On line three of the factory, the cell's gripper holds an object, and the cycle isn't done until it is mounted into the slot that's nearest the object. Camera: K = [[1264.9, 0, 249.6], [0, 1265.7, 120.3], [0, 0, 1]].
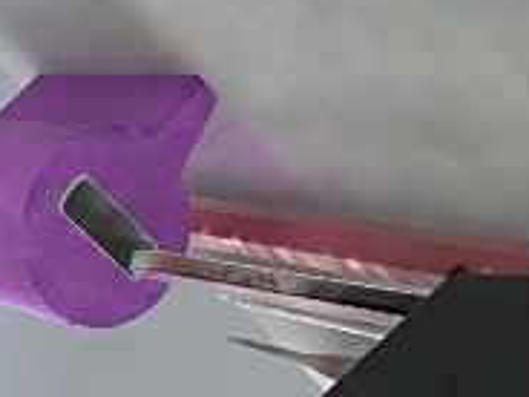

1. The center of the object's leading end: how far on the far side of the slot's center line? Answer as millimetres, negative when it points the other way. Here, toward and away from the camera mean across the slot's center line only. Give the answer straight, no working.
4.0
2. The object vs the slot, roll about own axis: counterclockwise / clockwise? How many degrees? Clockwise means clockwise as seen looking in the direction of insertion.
Counterclockwise, 22°
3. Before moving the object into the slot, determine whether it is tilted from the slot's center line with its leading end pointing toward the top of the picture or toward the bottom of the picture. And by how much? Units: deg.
Down, 1°
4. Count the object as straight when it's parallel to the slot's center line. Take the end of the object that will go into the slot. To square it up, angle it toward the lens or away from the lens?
Away from the lens
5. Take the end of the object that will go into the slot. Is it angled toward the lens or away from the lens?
Toward the lens
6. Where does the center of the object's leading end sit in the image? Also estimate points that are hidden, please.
(141, 264)
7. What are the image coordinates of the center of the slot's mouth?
(109, 228)
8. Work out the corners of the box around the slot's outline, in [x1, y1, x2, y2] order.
[58, 174, 157, 279]
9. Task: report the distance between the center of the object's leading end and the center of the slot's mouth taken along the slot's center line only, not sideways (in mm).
2.4 mm
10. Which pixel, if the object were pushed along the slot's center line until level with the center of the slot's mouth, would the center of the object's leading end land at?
(130, 262)
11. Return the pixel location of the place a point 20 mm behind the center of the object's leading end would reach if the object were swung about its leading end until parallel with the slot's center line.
(242, 285)
